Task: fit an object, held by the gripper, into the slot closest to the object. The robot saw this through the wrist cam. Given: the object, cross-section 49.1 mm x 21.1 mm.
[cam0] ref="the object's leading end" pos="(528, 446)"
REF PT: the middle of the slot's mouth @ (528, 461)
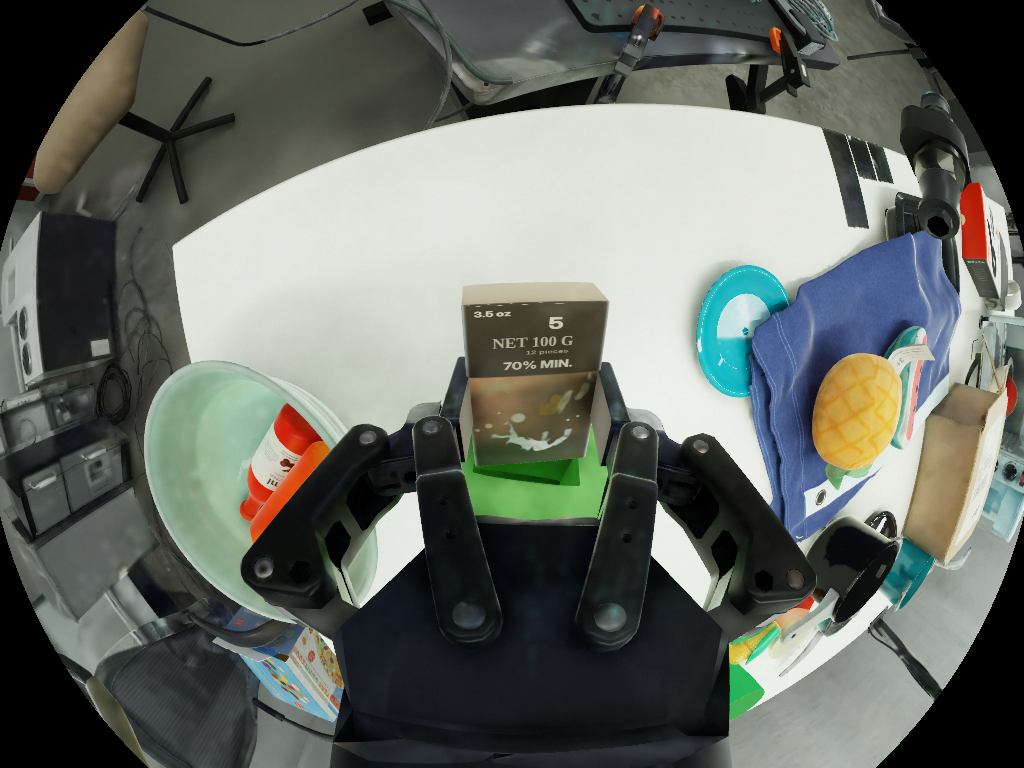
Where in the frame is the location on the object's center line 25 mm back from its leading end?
(530, 404)

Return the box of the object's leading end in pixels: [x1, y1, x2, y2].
[474, 428, 585, 467]

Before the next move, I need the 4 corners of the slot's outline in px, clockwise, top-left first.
(477, 434), (577, 448), (580, 487), (472, 473)

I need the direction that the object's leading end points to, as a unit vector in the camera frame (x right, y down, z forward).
[0.00, 0.82, 0.58]

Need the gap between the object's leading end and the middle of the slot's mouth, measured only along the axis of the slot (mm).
8.9

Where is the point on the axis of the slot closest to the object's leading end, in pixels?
(532, 450)

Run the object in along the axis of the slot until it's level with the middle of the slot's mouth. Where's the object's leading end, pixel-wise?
(524, 457)

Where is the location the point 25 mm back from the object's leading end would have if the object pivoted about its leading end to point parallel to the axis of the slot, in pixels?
(542, 411)

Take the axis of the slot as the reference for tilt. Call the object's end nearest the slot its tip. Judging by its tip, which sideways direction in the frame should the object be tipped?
Left

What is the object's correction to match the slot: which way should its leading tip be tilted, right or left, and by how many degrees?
Left, 13.3 degrees

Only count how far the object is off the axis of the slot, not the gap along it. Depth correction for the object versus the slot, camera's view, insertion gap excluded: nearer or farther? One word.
nearer

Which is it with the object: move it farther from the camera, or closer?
Move it closer to the camera, 1.1 mm.

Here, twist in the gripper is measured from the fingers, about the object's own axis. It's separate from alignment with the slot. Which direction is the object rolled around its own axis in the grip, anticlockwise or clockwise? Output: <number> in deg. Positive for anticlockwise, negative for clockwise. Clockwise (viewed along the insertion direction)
+8.0

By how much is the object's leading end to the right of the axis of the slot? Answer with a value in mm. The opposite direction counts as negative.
-2.4

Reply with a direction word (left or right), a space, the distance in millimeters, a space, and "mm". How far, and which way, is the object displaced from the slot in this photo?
left 2.4 mm

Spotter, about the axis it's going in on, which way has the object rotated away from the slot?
Counterclockwise

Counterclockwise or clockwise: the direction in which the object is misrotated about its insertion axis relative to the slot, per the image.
counterclockwise

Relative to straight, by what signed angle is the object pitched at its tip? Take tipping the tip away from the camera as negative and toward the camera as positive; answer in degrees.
+5.4°
